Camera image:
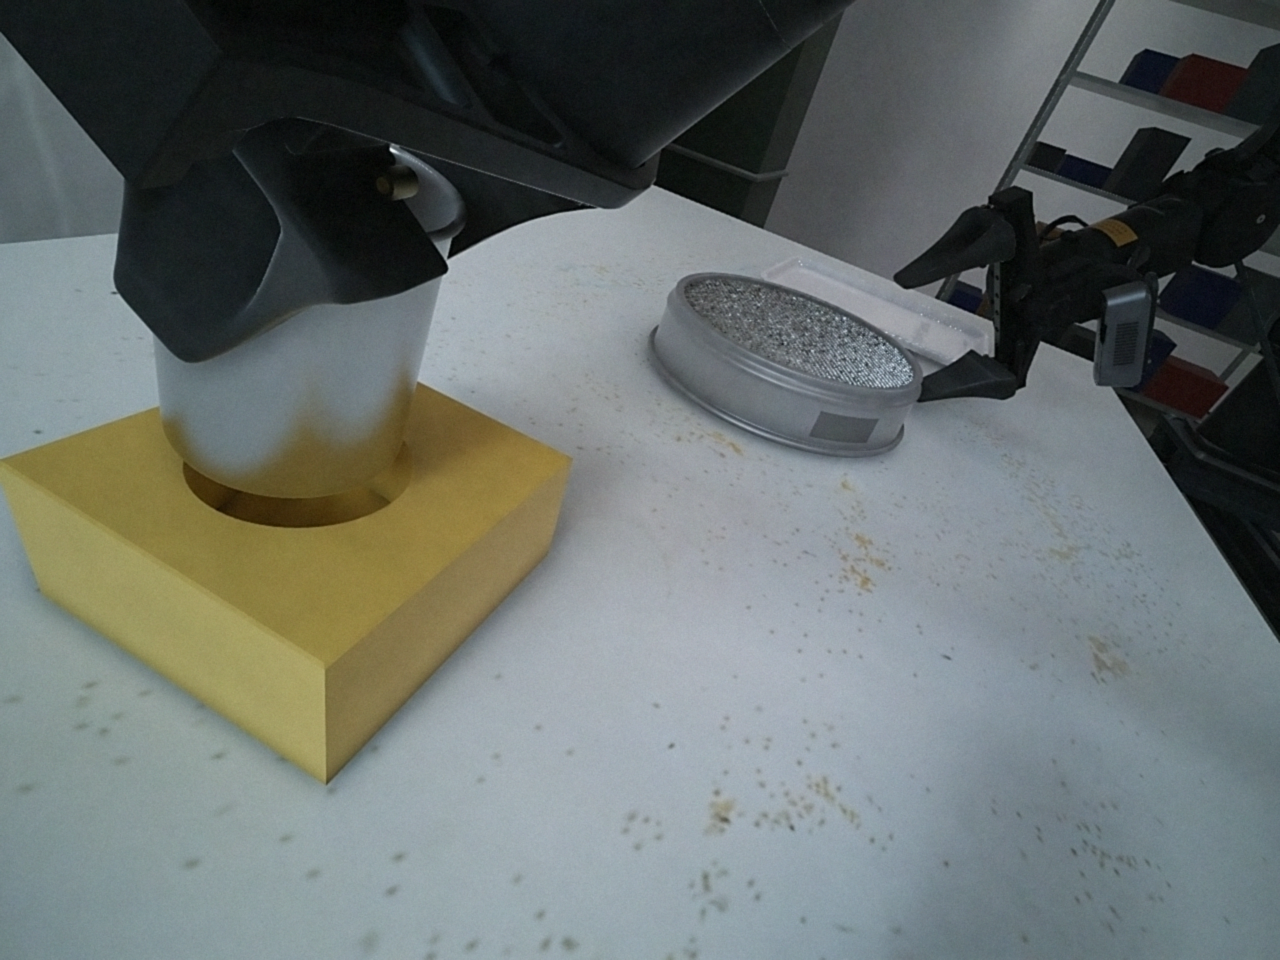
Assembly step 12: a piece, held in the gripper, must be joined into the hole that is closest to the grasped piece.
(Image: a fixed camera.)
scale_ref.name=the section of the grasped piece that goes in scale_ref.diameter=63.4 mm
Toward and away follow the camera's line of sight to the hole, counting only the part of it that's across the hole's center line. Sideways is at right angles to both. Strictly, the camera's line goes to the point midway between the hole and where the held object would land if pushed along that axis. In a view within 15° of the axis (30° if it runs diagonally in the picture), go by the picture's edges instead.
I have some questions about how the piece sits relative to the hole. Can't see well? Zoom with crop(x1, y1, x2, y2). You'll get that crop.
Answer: crop(90, 220, 630, 760)
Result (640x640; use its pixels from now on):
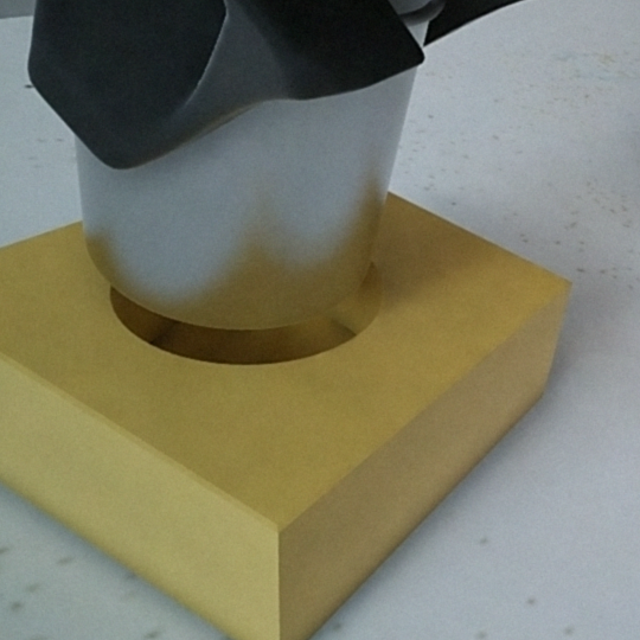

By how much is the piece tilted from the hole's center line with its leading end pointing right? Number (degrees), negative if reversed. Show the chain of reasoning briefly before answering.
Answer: Leading end at (238, 249)
30 mm back along its center line: (247, 149)
If it were straight, that would be at (234, 141)
The difference has a component of 12.7 px right
At about 4.93 px/mm, that's 12.7 / 4.93 = 2.6 mm
Its rear end leans asin(2.6 / 30) = 5° that way, so its leading end points left
=> -5

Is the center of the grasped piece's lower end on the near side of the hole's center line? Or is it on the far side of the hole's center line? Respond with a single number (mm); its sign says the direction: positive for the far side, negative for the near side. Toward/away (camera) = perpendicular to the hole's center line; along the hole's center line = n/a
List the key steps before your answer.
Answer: Leading end at (238, 249), hole at (257, 284)
Gap along the axis ≈ 12.1 mm
Pushed straight in, it lands at (240, 287)
Its miss has a component of 2.6 px to the near side
Scale that way ≈ 2.24 px/mm
Offset = 2.6 / 2.24 = 1.2 mm
=> -1.2

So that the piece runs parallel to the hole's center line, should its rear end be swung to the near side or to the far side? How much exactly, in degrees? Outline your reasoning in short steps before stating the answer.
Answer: Leading end at (238, 249)
30 mm back along its center line: (247, 149)
If it were straight, that would be at (234, 141)
The difference has a component of 6.3 px to the near side
At about 2.01 px/mm, that's 6.3 / 2.01 = 3.1 mm
Its rear end leans asin(3.1 / 30) = 6° that way, so its leading end points to the far side
=> 6 degrees to the far side

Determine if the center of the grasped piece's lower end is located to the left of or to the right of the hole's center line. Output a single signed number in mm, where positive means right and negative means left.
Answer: -3.9

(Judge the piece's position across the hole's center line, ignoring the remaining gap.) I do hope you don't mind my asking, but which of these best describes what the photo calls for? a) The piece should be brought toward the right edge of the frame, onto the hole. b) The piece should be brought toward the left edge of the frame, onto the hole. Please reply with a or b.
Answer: a

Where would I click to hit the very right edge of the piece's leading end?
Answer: (364, 256)

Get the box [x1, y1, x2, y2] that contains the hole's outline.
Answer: [110, 220, 383, 364]

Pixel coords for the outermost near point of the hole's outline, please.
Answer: (261, 364)

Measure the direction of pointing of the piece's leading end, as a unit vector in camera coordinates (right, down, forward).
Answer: [-0.38, 0.72, 0.58]

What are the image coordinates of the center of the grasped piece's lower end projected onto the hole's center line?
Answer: (256, 246)

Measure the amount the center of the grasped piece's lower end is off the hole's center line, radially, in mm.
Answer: 4.1
